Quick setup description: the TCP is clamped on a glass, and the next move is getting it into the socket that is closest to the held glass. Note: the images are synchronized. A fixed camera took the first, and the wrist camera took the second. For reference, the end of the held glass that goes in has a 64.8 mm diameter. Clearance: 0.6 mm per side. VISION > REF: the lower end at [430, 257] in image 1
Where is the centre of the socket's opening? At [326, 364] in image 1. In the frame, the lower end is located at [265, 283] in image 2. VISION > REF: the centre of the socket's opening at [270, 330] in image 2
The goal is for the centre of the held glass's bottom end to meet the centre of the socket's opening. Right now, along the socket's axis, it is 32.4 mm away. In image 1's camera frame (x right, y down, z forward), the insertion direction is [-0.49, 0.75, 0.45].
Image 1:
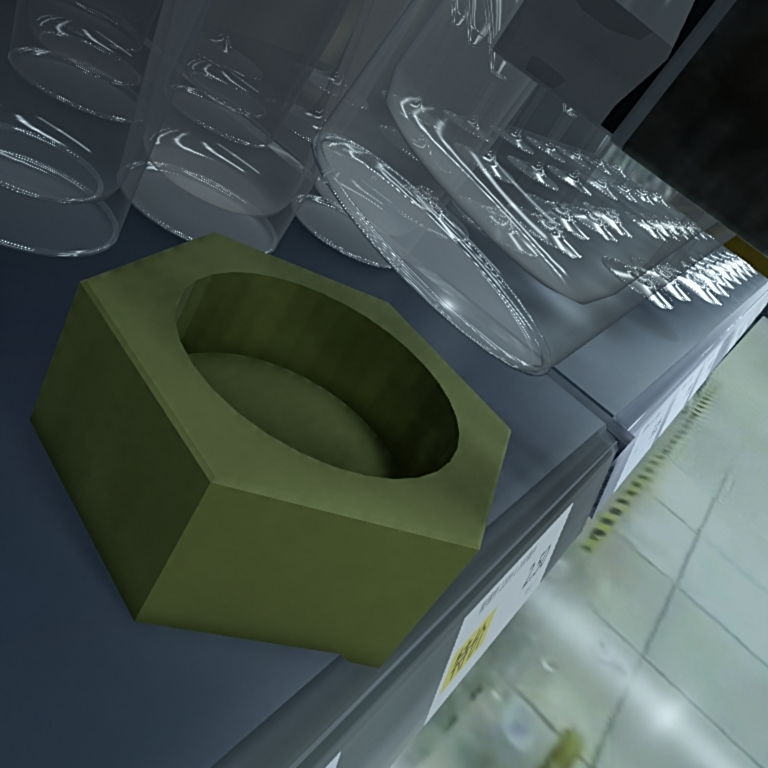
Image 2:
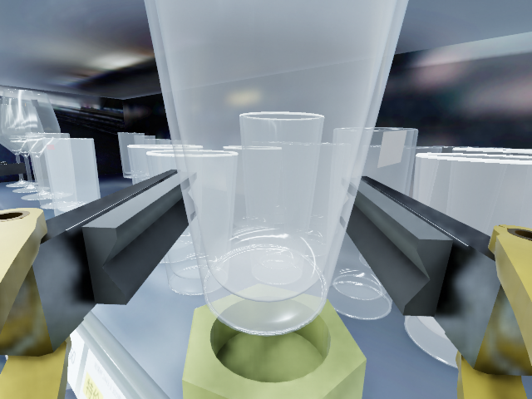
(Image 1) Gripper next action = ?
Tilt the glass's upper end 13° to the left and 4° toward the viewer, pivoting on its lower end. Shift the glass 6.7 mm to the left and 1.6 mm away from the viewer. Then guide it straight in.
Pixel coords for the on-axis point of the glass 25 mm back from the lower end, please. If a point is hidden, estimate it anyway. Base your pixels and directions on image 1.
[529, 159]
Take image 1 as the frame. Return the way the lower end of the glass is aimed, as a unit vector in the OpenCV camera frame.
[-0.68, 0.64, 0.36]
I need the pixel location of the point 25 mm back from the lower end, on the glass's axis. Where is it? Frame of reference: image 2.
[266, 243]
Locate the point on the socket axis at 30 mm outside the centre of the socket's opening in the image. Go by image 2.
[271, 281]
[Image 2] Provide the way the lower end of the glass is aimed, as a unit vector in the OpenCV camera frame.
[-0.03, 0.89, 0.45]
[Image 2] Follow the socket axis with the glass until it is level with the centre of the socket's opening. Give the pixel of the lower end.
[264, 337]
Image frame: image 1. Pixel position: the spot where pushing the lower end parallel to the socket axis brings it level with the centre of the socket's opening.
[352, 383]
